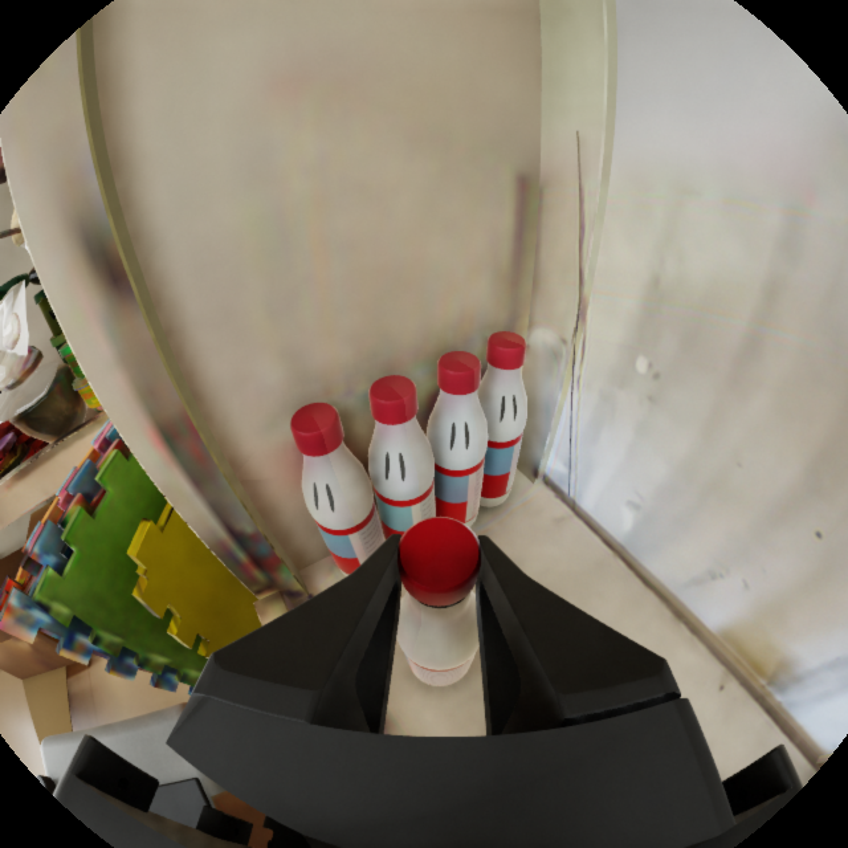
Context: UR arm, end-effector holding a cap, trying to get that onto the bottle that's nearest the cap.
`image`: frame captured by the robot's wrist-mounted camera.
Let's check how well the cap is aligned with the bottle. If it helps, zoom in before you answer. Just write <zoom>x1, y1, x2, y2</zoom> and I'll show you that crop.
<zoom>380, 510, 520, 650</zoom>
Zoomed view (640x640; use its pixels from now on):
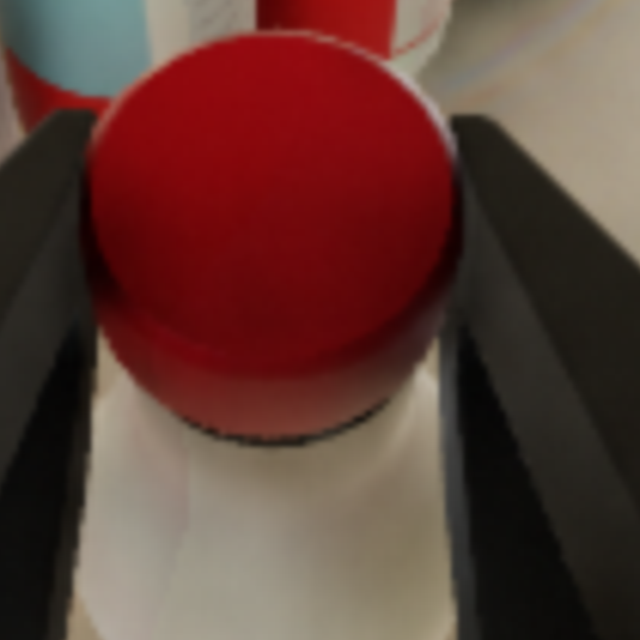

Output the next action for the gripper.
Swing the cap's top 5° away from the camera, pivoting on its leading end. Move the cap 2.1 mm toward the camera. Then push it straight on.
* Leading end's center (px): (270, 266)
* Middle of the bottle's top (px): (275, 308)
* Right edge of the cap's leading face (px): (453, 263)
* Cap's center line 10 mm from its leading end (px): (271, 215)
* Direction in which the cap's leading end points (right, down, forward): [0.03, 0.68, 0.73]
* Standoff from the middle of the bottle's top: 2.7 mm
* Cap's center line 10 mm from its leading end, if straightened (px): (269, 202)
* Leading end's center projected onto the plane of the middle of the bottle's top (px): (270, 282)
